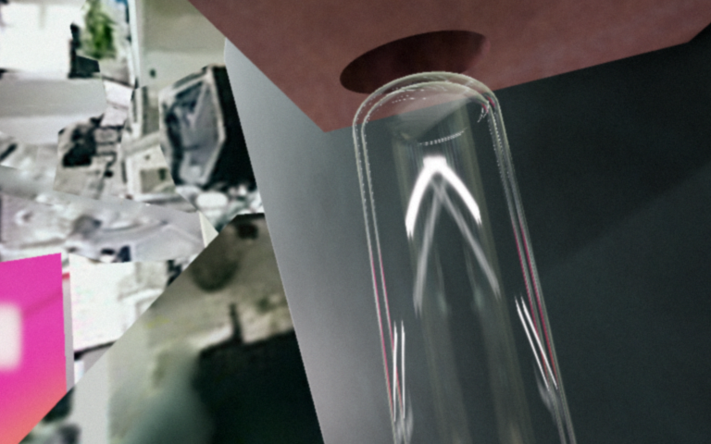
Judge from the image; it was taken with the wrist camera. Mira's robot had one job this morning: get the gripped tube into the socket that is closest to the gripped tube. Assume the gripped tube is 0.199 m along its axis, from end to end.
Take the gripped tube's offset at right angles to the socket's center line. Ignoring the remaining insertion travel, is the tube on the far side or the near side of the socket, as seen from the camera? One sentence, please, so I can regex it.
It is on the far side.
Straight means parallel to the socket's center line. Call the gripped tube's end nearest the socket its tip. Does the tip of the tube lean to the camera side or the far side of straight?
It leans to the far side, by 4°.
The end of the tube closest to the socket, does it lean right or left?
It leans right.
